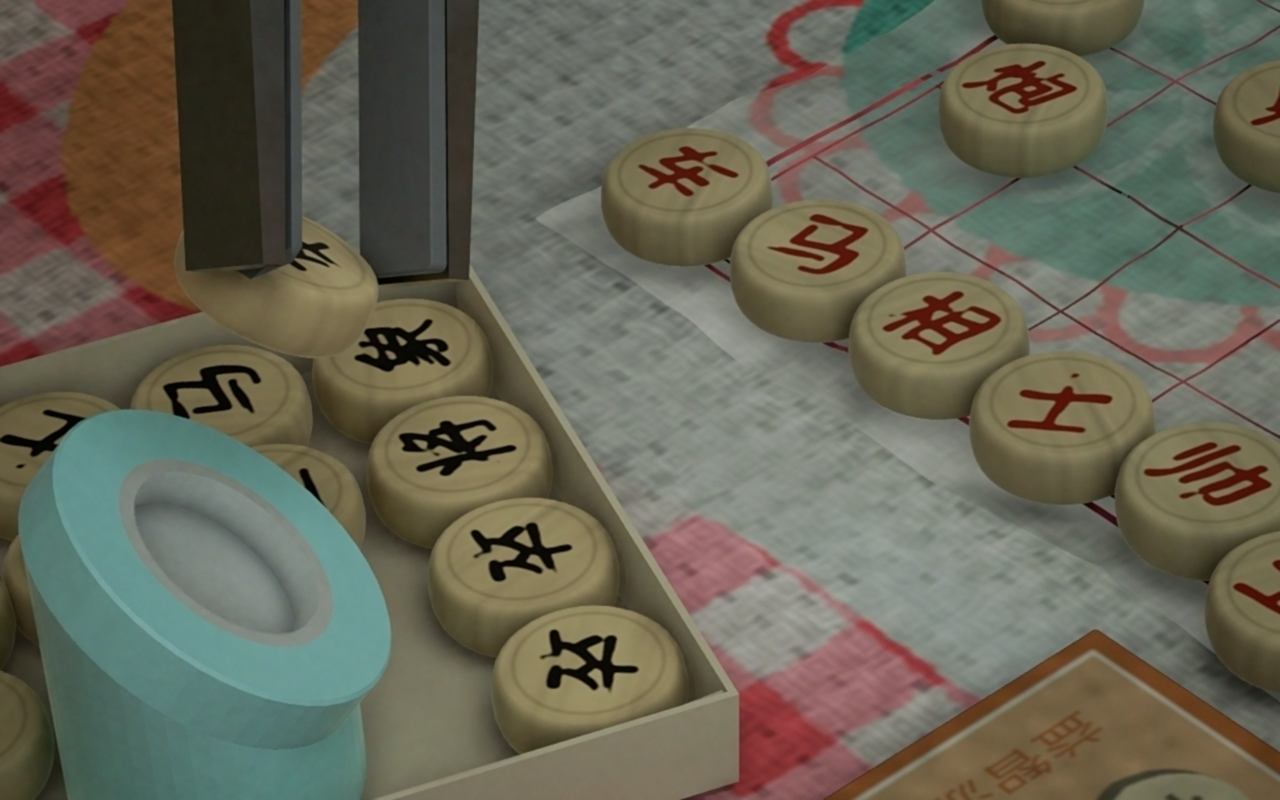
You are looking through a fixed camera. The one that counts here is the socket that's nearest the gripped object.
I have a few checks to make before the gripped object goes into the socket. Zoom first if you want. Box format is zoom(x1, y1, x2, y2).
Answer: zoom(0, 120, 610, 730)
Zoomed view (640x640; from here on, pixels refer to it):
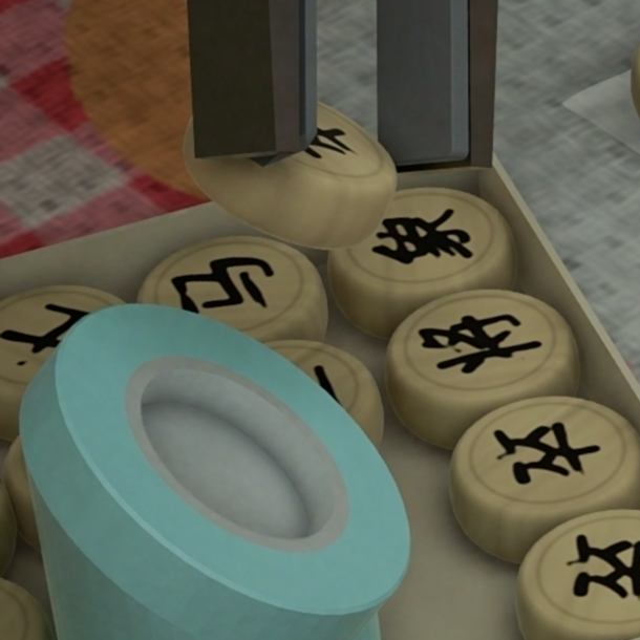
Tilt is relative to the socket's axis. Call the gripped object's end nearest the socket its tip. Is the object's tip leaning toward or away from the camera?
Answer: It's leaning toward the camera.
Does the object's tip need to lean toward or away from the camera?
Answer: It needs to lean away from the camera.
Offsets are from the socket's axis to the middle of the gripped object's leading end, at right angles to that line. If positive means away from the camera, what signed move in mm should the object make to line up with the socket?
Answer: -11.0 mm
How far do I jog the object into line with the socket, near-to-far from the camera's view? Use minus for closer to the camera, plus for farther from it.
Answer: -11.0 mm
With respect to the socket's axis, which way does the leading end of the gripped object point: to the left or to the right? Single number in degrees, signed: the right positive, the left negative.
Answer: 11
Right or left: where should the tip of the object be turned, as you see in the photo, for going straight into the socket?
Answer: left
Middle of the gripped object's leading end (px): (272, 200)
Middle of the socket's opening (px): (238, 453)
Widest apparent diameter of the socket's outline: 227 px
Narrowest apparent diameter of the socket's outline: 120 px
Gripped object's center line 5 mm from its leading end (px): (287, 168)
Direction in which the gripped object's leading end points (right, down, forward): [-0.43, 0.83, 0.35]
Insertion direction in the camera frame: [-0.57, 0.68, 0.45]
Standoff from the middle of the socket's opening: 27.7 mm
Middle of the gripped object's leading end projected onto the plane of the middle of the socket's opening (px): (163, 341)
